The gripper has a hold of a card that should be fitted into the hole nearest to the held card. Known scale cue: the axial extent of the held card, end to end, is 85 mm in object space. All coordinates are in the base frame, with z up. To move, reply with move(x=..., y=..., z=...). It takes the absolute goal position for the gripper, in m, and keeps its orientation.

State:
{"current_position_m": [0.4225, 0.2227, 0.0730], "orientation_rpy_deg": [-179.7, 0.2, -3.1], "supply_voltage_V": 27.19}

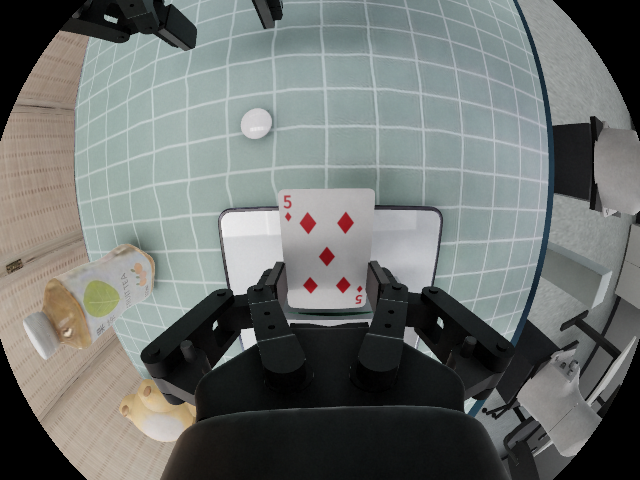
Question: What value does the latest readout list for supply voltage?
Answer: 27.19 V
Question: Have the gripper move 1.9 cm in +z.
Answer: move(x=0.4225, y=0.2227, z=0.0920)
